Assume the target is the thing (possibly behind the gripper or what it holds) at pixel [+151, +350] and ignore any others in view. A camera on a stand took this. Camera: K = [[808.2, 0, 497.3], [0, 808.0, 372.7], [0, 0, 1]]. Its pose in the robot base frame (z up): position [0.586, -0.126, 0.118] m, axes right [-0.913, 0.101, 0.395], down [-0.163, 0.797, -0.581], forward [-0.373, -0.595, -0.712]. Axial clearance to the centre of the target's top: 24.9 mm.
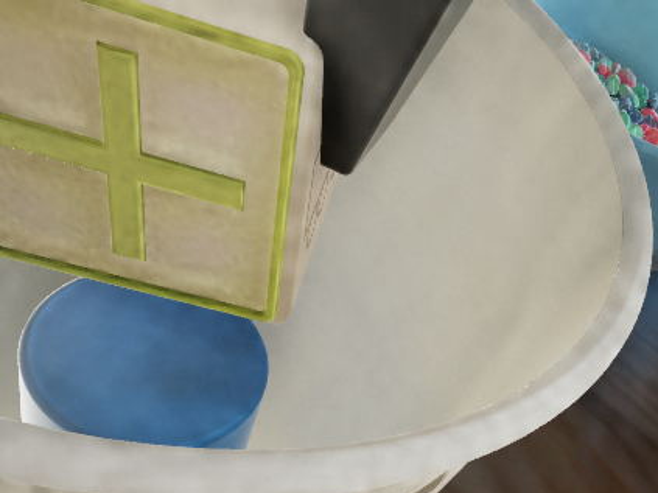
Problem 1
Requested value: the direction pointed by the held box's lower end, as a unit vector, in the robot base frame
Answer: [-0.10, 0.03, -0.99]
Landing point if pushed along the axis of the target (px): (160, 341)
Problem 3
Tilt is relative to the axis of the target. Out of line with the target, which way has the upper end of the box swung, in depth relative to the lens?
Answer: Away from the lens
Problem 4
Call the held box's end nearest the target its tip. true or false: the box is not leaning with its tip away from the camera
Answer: true
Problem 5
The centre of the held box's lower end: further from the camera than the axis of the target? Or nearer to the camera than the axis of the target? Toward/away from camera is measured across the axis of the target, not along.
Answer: Further
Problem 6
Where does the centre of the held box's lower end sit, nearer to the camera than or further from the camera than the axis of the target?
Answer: Further
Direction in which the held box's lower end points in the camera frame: [-0.30, 0.62, 0.73]
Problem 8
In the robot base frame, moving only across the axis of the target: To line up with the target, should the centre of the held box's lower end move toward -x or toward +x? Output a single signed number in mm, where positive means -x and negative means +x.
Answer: -0.8
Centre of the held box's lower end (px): (183, 199)
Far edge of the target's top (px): (164, 265)
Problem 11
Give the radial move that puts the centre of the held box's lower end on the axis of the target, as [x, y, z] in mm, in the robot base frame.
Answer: [0.8, 1.7, 0.0]
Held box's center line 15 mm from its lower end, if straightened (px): (201, 82)
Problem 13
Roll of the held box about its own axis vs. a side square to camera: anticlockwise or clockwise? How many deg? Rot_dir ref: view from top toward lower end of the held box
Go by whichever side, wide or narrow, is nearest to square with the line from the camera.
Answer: Clockwise, 17°
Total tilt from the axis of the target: 6°
